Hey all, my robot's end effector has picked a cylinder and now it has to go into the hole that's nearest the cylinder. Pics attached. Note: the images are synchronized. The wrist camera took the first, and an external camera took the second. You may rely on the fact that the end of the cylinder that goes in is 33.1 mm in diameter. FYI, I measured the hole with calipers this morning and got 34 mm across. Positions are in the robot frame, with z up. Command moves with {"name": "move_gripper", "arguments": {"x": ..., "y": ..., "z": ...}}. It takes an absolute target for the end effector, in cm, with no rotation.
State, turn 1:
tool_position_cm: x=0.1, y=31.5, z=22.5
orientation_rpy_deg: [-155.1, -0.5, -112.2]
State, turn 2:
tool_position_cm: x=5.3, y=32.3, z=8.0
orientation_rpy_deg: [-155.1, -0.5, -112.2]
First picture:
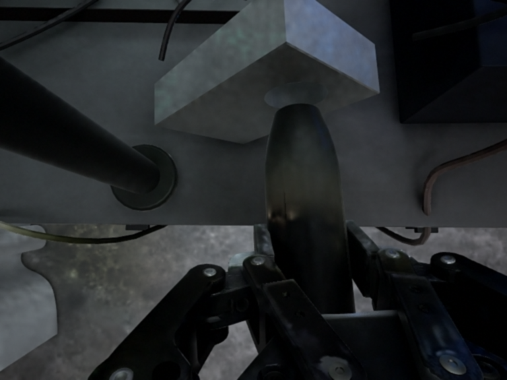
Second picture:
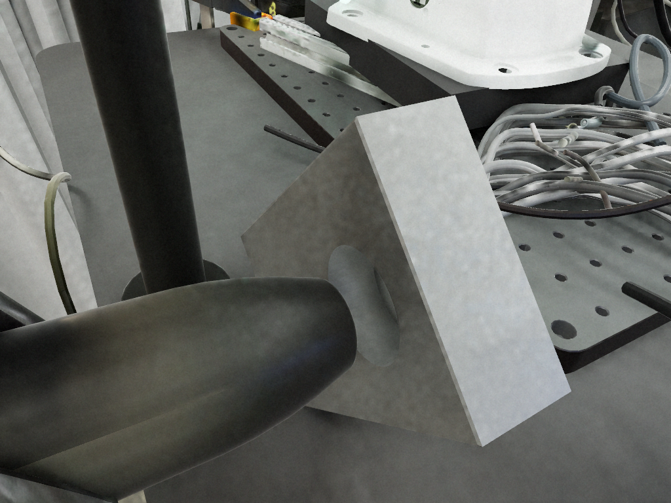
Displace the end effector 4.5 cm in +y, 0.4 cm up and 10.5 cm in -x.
{"name": "move_gripper", "arguments": {"x": -5.2, "y": 36.8, "z": 8.4}}
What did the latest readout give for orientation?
[-155.1, -0.5, -112.2]
